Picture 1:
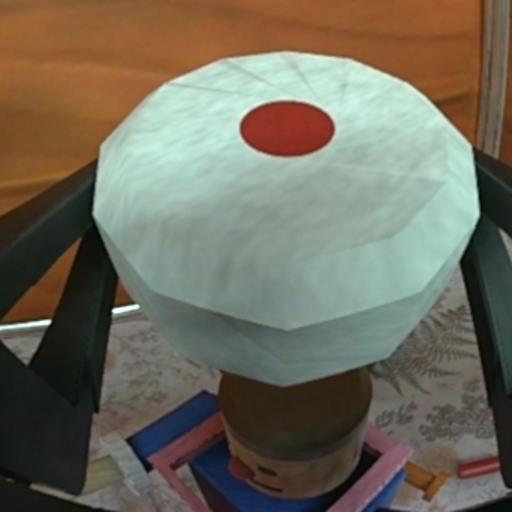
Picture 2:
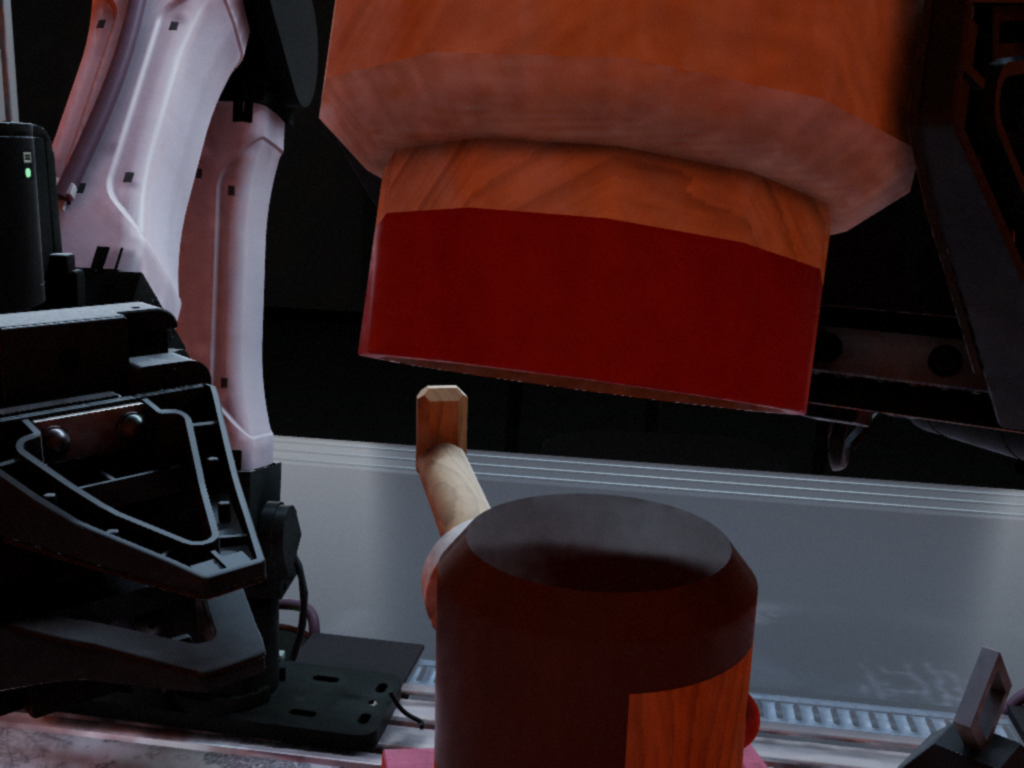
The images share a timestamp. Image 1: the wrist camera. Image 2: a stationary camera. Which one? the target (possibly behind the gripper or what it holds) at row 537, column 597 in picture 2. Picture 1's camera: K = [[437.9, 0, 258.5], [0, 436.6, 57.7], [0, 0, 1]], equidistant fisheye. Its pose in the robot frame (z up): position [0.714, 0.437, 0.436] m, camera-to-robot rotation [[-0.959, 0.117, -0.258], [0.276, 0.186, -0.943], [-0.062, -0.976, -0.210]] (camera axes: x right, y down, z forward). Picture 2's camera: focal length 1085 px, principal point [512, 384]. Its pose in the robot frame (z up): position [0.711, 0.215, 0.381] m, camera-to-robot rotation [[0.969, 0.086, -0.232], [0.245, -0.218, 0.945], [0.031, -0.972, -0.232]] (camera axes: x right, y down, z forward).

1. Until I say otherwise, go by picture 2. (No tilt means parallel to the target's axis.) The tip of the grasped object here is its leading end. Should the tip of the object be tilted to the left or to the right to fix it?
The tip should be tilted to the right.
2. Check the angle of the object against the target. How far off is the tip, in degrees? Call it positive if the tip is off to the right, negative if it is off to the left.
-5°
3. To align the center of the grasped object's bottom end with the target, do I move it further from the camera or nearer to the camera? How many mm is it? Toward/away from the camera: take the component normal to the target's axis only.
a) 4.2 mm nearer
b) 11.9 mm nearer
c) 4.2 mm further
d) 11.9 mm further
d
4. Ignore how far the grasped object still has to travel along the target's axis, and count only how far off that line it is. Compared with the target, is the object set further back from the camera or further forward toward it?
Further forward
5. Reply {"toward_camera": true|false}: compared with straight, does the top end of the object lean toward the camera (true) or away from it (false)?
{"toward_camera": false}
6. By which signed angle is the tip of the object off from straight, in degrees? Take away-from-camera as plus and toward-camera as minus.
-15°
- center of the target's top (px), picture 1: [294, 379]
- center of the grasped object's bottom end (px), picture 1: [283, 295]
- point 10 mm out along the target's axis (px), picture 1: [294, 360]
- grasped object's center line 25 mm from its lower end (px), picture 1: [285, 242]
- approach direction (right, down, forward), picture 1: [0.06, 0.98, 0.21]
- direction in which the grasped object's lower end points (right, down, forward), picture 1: [0.03, 0.89, 0.46]
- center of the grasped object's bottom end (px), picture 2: [579, 385]
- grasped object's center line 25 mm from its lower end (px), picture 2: [605, 192]
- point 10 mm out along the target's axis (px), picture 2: [601, 471]
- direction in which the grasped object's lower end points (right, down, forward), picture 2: [-0.13, 0.99, -0.02]
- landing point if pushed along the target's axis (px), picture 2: [571, 568]
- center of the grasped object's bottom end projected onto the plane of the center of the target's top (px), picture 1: [286, 350]
